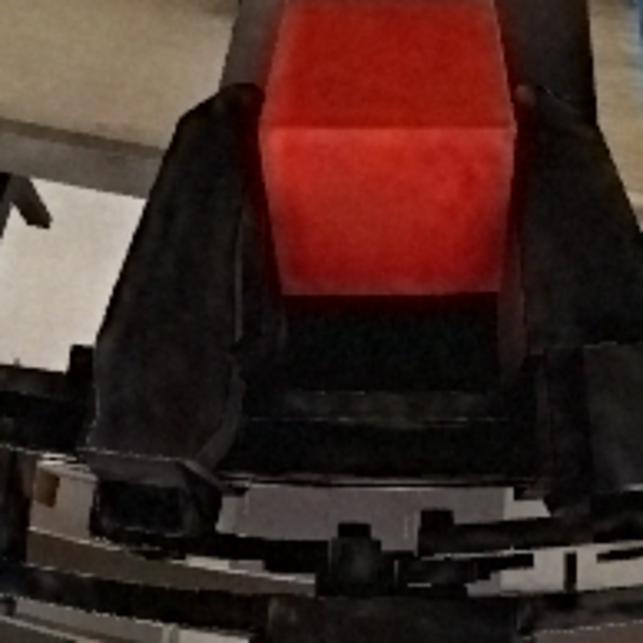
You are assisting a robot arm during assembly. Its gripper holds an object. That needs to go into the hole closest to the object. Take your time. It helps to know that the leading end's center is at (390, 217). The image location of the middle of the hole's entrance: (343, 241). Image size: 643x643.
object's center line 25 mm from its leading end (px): (382, 78)
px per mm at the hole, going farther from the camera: 5.9
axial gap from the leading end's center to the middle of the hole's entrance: 7.1 mm
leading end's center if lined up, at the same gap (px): (338, 222)
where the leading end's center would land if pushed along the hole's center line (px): (393, 237)
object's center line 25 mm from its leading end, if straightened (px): (379, 127)

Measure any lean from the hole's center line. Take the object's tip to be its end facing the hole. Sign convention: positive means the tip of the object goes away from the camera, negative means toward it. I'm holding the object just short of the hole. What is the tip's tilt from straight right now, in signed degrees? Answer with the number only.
-19

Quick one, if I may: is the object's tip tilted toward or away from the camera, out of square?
Toward

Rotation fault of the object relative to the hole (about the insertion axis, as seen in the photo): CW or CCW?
CCW

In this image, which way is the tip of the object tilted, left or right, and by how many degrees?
Left, 4 degrees

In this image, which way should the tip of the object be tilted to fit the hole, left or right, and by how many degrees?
Right, 4 degrees
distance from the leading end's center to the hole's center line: 7.6 mm
